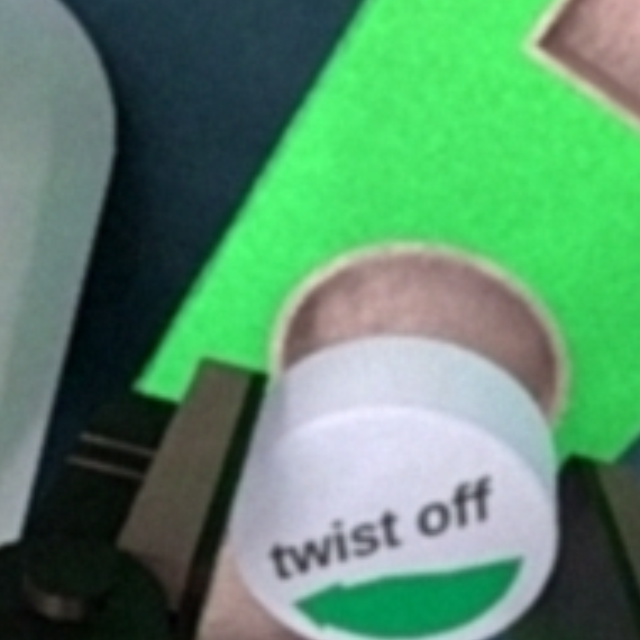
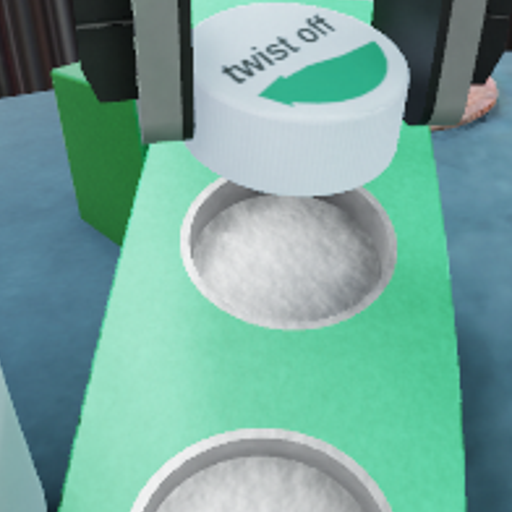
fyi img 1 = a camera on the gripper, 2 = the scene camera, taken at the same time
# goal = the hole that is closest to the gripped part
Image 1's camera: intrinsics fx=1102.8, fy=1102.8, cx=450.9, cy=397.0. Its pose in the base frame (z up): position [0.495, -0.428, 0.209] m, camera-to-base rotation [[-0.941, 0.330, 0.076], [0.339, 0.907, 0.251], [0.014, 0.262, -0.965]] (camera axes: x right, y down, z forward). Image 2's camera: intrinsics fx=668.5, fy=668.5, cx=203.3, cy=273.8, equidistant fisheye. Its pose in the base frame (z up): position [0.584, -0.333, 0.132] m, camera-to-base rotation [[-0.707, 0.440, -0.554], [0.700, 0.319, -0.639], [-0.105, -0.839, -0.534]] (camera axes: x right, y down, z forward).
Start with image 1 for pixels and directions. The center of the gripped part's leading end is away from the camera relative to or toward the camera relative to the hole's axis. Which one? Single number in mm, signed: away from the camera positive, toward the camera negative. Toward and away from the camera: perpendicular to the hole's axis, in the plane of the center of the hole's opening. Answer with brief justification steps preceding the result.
Image 1: leading end at (399, 469), hole at (418, 376)
Image 2: leading end at (288, 122), hole at (289, 236)
Let g be the gap along the axis, d the offset away from image 1's camera, and s the offset to the right in image 1
s ≈ -0.1 mm
In image 1 it looks 10.0 mm out along the axis: 0.57 g + 0.82 d = 10.0
In image 2 it looks 17.1 mm out along the axis: 0.64 g - 0.7 d + 0.31 s = 17.1
Solving: g = 22.8 mm, d = -3.6 mm
Answer: -3.6
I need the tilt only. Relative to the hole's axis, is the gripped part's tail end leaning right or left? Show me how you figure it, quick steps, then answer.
Leading end at (399, 469)
10 mm back along its center line: (394, 530)
If it were straight, that would be at (386, 532)
The difference has a component of 7.6 px right
At about 10.15 px/mm, that's 7.6 / 10.15 = 0.7 mm
Its tail end leans asin(0.7 / 10) = 4° that way, so its leading end points left
Answer: right
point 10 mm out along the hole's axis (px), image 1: (408, 424)
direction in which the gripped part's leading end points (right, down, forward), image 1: [0.00, -0.55, 0.83]
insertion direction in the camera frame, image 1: [0.09, -0.58, 0.81]
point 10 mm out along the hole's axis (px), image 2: (293, 196)
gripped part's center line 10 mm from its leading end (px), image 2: (295, 65)
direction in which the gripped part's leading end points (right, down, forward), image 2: [-0.02, 0.65, 0.76]
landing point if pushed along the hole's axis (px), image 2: (281, 221)
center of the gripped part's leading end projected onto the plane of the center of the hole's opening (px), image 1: (422, 352)
